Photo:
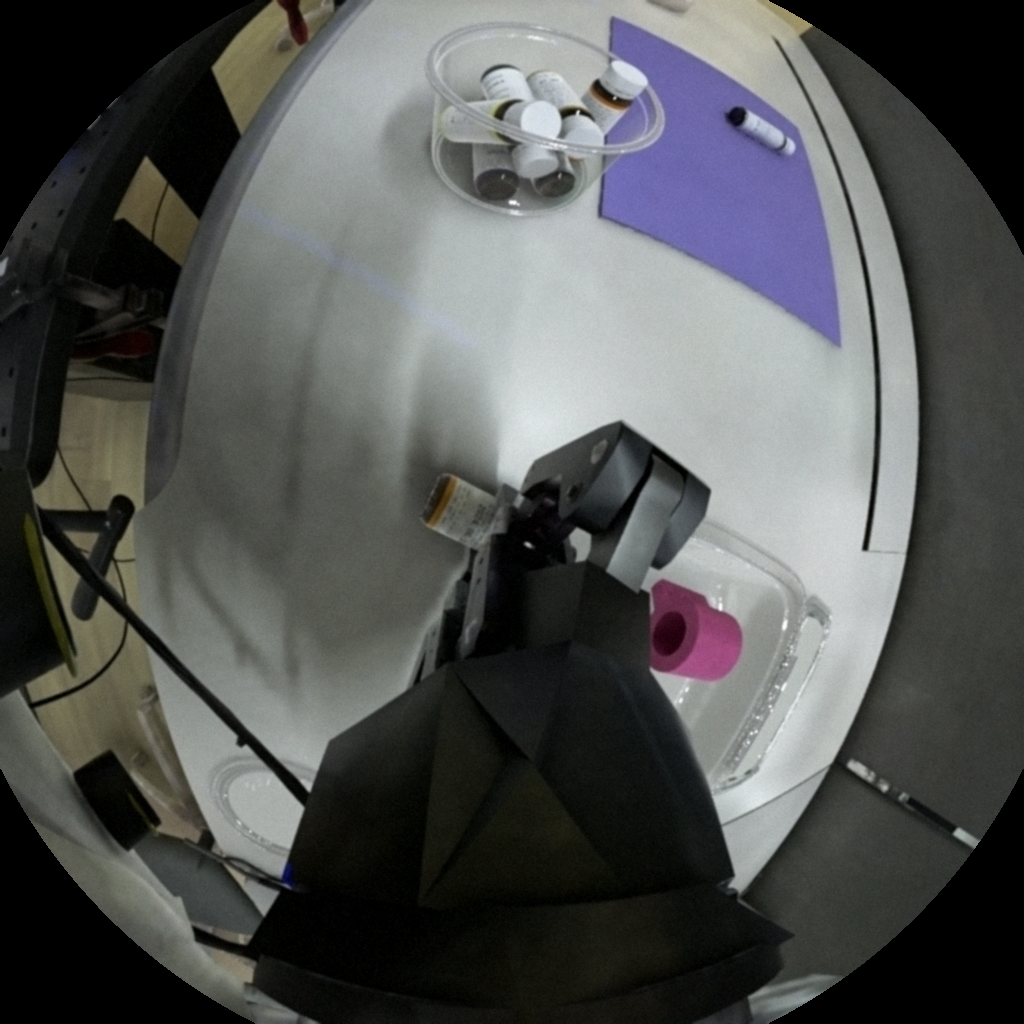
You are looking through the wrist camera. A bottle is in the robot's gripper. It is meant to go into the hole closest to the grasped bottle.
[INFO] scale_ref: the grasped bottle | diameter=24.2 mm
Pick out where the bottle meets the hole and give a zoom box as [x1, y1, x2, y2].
[380, 370, 760, 750]
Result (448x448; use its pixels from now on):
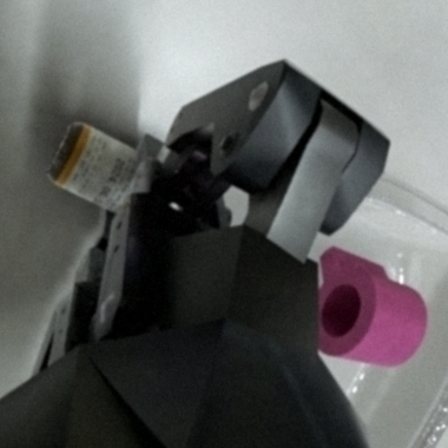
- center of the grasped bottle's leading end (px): (218, 227)
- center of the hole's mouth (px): (340, 310)
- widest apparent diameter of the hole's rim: 55 px
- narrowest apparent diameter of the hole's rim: 37 px
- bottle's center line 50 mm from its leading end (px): (107, 172)
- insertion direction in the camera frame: [0.89, 0.37, 0.27]
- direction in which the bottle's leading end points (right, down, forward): [0.85, 0.44, 0.27]
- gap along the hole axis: 69.4 mm
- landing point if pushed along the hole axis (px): (340, 273)
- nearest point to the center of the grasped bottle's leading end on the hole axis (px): (213, 270)
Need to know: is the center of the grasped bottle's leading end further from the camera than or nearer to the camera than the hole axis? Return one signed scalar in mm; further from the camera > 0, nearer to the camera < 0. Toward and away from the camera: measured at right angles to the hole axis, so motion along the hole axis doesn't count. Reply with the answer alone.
8.7
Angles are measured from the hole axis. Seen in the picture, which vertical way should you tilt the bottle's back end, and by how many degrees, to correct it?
Down, 5°
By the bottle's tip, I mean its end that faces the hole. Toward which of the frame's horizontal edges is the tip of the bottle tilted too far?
Toward the bottom edge
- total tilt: 5°
